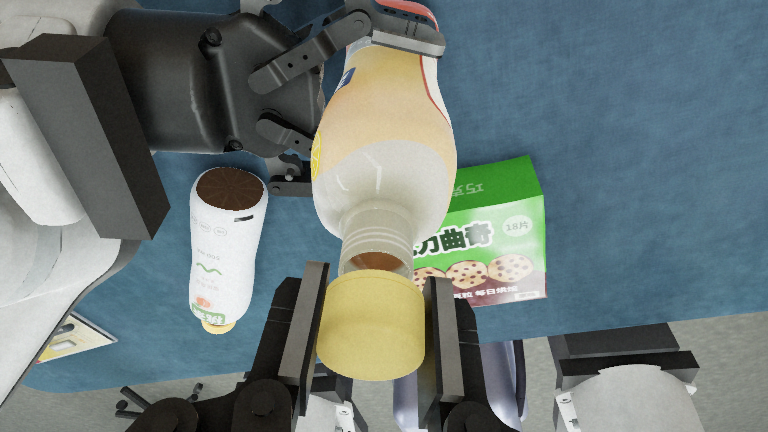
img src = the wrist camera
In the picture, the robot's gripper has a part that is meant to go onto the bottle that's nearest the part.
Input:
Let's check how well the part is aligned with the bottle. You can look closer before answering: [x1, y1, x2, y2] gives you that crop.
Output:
[250, 170, 490, 410]
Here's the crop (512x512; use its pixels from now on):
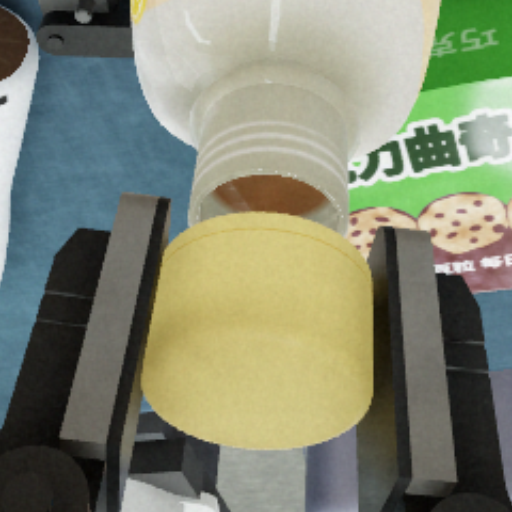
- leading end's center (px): (265, 279)
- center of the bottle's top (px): (268, 223)
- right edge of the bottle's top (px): (349, 229)
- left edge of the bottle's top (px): (186, 218)
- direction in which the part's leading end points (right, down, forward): [0.05, -0.68, 0.73]
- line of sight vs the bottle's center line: 51°
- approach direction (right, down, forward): [0.04, -0.68, 0.73]
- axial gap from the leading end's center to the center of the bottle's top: 14.4 mm
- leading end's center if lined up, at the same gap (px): (263, 299)
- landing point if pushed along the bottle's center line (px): (270, 203)

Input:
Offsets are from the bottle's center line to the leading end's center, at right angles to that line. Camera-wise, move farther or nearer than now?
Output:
Farther

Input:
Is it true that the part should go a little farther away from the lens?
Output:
Yes
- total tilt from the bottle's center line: 0°
